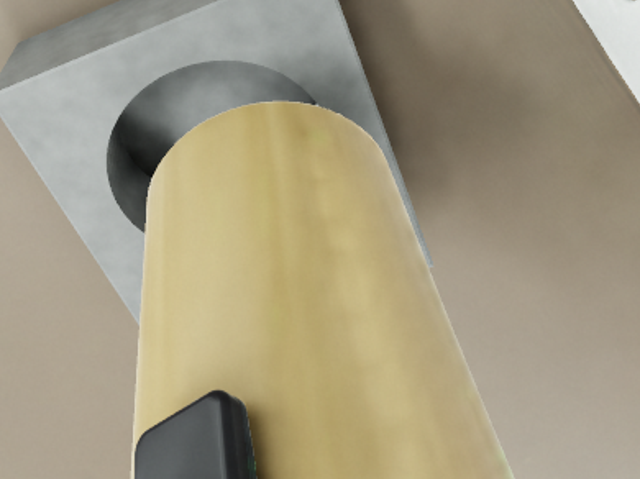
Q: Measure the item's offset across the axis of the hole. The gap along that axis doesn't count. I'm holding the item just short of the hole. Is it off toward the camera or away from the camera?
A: It's off toward the camera.
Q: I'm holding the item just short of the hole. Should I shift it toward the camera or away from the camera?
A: I should shift it away from the camera.
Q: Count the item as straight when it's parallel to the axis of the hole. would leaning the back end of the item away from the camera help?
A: no
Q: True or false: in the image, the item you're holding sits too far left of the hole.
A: False
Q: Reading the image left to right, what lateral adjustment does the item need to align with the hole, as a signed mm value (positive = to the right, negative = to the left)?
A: -15 mm
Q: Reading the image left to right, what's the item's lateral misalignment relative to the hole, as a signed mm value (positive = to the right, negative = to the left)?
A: +15 mm
